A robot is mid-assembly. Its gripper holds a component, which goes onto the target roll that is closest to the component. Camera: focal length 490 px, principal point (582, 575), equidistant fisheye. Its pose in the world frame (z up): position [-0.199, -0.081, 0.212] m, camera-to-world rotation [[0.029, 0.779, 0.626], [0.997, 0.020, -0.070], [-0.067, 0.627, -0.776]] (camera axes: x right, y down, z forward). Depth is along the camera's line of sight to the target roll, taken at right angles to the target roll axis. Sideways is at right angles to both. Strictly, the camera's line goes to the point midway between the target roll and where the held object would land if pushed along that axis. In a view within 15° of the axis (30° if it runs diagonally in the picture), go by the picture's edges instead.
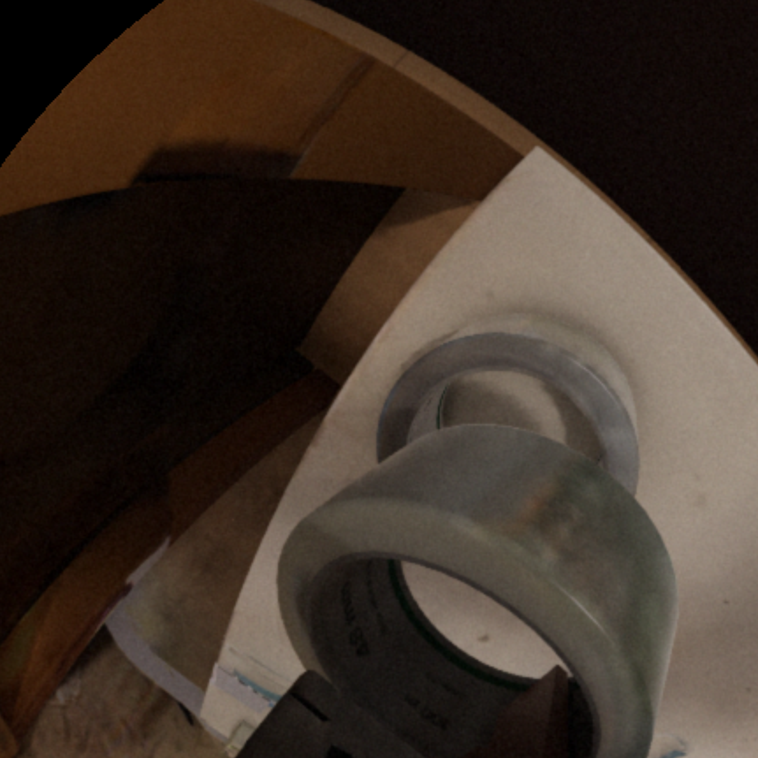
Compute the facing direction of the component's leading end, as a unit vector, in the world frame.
[0.06, 0.21, -0.98]
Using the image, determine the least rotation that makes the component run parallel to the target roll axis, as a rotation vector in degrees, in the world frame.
[-12, 4, 0]
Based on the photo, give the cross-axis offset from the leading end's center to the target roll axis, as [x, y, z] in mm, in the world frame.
[-16.9, -10.0, 0.0]
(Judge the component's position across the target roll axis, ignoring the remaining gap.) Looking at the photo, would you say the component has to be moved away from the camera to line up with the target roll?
No
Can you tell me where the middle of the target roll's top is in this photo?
(500, 469)
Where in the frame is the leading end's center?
(507, 588)
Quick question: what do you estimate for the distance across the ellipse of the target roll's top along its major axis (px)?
268
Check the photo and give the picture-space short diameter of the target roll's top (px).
237
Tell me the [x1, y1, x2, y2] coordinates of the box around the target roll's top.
[375, 334, 638, 576]
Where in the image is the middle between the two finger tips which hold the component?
(569, 725)
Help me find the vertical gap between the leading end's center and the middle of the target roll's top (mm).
48.7
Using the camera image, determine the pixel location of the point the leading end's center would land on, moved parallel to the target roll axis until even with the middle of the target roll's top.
(530, 507)
